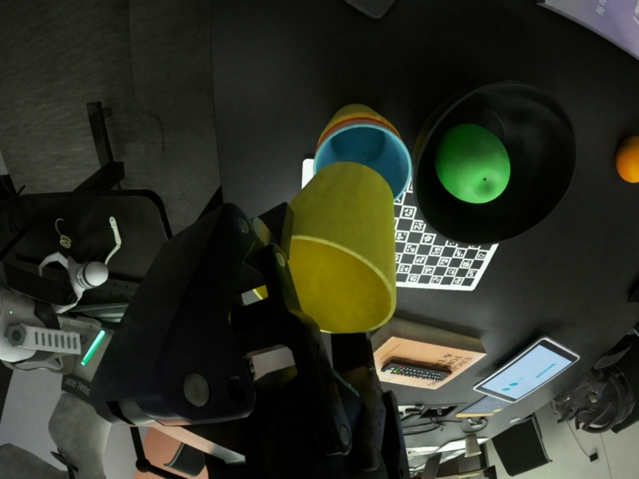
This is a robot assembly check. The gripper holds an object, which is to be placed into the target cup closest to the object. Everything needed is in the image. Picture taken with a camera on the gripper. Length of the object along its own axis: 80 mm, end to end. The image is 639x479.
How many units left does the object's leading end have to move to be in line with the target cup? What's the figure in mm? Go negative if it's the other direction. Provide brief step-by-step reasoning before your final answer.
Leading end at (351, 198), target cup at (362, 171)
Gap along the axis ≈ 38.1 mm
Pushed straight in, it lands at (349, 173)
Its miss has a component of 13.3 px left
Scale that way ≈ 1.28 px/mm
Offset = 13.3 / 1.28 = 10.4 mm
Answer: -10.4
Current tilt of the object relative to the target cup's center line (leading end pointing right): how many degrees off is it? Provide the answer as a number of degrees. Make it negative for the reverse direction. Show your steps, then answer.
Leading end at (351, 198)
50 mm back along its center line: (332, 250)
If it were straight, that would be at (353, 245)
The difference has a component of 22.2 px left
At about 1.83 px/mm, that's 22.2 / 1.83 = 12.1 mm
Its tail end leans asin(12.1 / 50) = 14° that way, so its leading end points right
Answer: 14
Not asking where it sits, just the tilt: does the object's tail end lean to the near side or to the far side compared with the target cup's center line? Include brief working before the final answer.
Leading end at (351, 198)
50 mm back along its center line: (332, 250)
If it were straight, that would be at (353, 245)
The difference has a component of 5.5 px to the far side
At about 1.42 px/mm, that's 5.5 / 1.42 = 3.9 mm
Its tail end leans asin(3.9 / 50) = 4° that way, so its leading end points to the near side
Answer: Far side
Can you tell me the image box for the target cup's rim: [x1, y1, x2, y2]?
[315, 127, 408, 210]
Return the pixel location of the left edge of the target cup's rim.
(316, 176)
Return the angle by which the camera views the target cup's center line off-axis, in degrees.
25°
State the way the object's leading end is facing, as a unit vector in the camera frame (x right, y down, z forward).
[0.29, -0.68, 0.68]
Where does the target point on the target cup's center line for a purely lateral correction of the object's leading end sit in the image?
(366, 195)
